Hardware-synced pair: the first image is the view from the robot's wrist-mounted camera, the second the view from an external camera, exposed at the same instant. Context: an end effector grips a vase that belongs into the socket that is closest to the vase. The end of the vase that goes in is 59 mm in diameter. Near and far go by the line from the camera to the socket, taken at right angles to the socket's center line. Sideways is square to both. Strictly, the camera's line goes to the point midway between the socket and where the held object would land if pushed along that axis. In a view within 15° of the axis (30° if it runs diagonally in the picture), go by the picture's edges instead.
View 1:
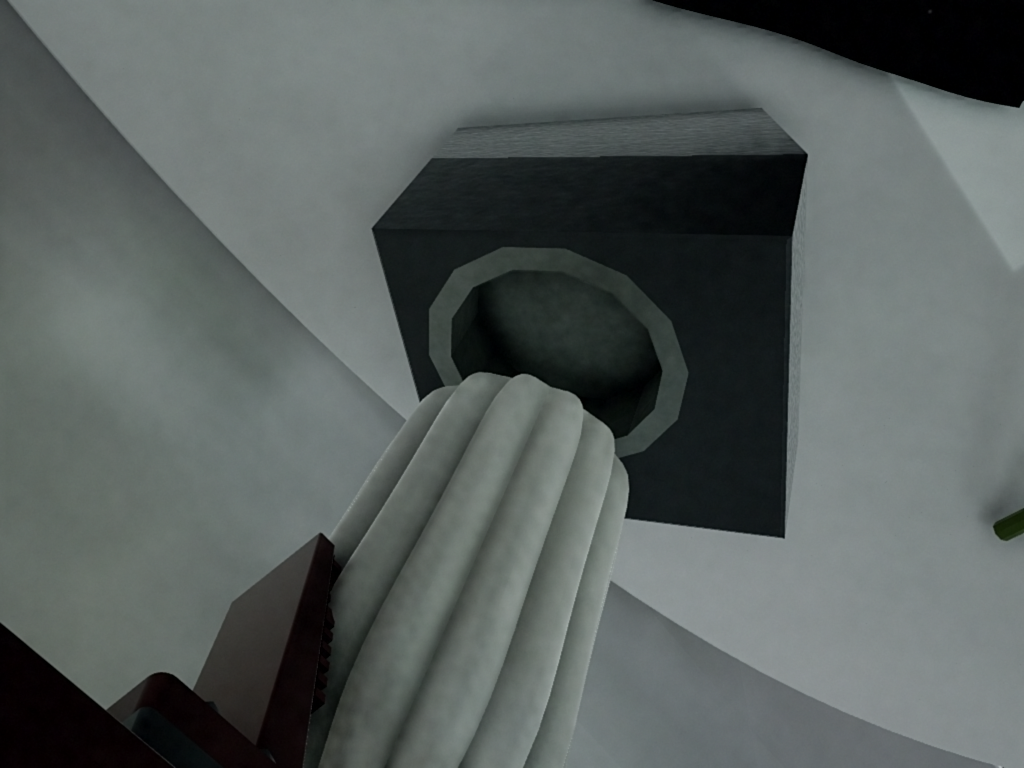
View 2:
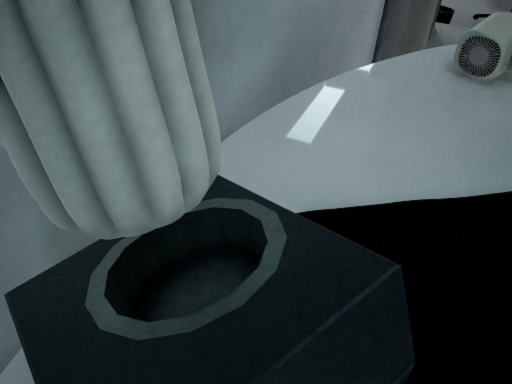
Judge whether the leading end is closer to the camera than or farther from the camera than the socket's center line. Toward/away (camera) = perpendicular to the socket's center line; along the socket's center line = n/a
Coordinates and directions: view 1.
Farther

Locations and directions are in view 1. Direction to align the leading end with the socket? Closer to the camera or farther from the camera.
Closer

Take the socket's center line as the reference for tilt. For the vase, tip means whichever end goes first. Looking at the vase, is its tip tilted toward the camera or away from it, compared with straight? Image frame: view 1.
away

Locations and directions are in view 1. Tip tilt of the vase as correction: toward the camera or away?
As correction, the tip should be tilted 4.9° toward the camera.

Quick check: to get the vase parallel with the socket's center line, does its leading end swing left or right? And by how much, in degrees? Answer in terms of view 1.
Right, 0.6°

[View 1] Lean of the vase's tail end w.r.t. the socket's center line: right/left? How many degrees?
Right, 0.6°

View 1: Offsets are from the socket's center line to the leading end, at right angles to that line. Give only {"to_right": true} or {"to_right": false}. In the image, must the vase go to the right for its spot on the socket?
{"to_right": false}

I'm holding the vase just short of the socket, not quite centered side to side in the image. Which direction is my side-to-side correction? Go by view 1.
Leftward.
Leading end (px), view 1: (523, 447)
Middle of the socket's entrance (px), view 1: (552, 363)
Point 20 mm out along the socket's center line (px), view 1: (530, 410)
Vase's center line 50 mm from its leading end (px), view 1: (459, 594)
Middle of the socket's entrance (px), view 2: (185, 256)
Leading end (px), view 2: (141, 197)
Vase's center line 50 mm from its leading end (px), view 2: (84, 37)
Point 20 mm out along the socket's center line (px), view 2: (164, 210)
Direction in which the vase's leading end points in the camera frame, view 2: [0.18, 0.85, 0.50]
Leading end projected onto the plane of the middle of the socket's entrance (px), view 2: (173, 264)
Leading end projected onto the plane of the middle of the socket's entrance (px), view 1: (555, 378)

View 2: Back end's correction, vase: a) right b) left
b

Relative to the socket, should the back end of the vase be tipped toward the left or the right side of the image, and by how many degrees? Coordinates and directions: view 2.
Toward the left side, 4.6 degrees
